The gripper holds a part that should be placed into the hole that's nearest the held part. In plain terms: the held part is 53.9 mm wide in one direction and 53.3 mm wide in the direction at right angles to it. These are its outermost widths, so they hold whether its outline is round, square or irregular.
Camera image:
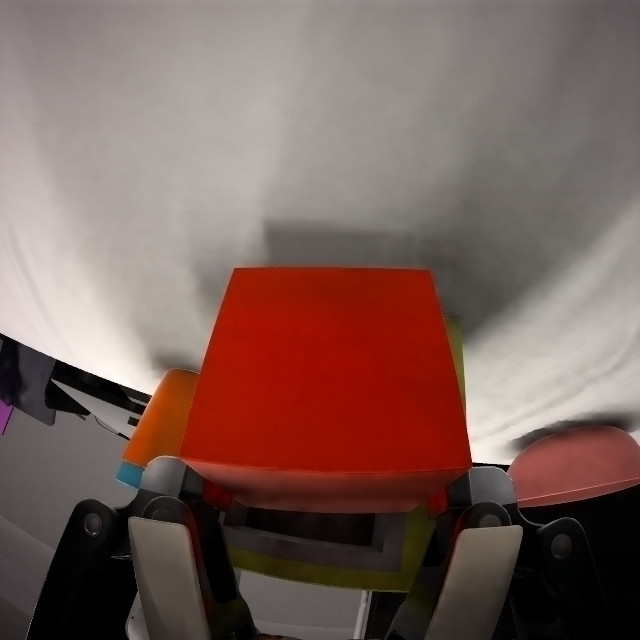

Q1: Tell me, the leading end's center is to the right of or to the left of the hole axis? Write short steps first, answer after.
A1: Leading end at [329, 438], hole at [313, 468]
Gap along the axis ≈ 3.3 mm
Pushed straight in, it lands at [329, 440]
Its miss has a component of 16.3 px right
Scale that way ≈ 2.83 px/mm
Offset = 16.3 / 2.83 = 5.8 mm
So: Right
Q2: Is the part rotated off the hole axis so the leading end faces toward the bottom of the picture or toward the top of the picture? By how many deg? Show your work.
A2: Leading end at [329, 438]
50 mm back along its center line: [328, 358]
If it were straight, that would be at [329, 379]
The difference has a component of 21.7 px toward the top of the picture
At about 4.12 px/mm, that's 21.7 / 4.12 = 5.3 mm
Its rear end leans asin(5.3 / 50) = 6° that way, so its leading end points toward the bottom of the picture
So: Down, 6°
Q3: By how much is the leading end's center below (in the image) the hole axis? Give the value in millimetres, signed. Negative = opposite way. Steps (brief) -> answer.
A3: Leading end at [329, 438], hole at [313, 468]
Gap along the axis ≈ 3.3 mm
Pushed straight in, it lands at [329, 440]
Its miss has a component of 28.3 px toward the top of the picture
Scale that way ≈ 2.69 px/mm
Offset = 28.3 / 2.69 = 10.5 mm
So: -10.5
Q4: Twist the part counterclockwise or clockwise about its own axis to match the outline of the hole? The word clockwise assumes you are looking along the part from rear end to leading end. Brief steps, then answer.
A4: Across its leading end, its midline runs from [254, 434] to [405, 438]
Matched to the hole, that would run from [255, 426] to [405, 445]
So it's rolled about 6° counterclockwise
So: Clockwise
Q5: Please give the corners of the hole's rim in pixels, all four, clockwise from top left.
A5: [255, 389], [396, 407], [382, 553], [222, 526]
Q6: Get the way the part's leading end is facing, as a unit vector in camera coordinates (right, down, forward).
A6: [0.03, 0.66, 0.75]
